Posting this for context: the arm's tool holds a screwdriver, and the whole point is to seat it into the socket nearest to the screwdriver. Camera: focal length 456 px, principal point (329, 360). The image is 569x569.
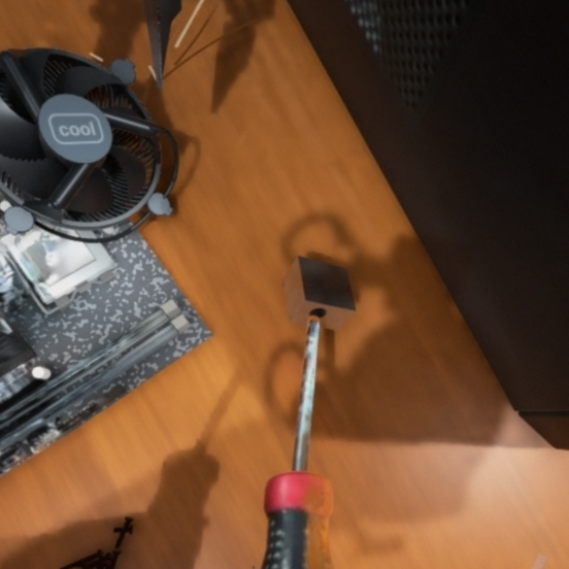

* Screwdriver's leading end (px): (313, 318)
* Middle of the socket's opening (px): (317, 313)
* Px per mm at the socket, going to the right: 1.7
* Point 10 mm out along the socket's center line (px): (320, 327)
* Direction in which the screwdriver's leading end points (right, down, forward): [0.01, -0.82, 0.57]
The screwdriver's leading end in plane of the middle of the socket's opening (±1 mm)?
No
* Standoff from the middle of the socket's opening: 9.8 mm
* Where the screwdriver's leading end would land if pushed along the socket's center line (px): (311, 304)
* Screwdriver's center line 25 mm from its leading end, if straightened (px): (320, 356)
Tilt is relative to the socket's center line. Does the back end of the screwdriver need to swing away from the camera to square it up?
Yes
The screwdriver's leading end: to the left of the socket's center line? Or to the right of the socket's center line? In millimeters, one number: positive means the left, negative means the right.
2.9
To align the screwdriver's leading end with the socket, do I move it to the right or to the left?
Right
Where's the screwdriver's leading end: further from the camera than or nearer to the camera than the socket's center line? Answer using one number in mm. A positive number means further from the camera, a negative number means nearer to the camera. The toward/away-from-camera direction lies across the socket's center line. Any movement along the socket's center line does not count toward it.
-9.6
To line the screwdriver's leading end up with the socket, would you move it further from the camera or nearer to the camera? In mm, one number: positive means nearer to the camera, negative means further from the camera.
-9.6
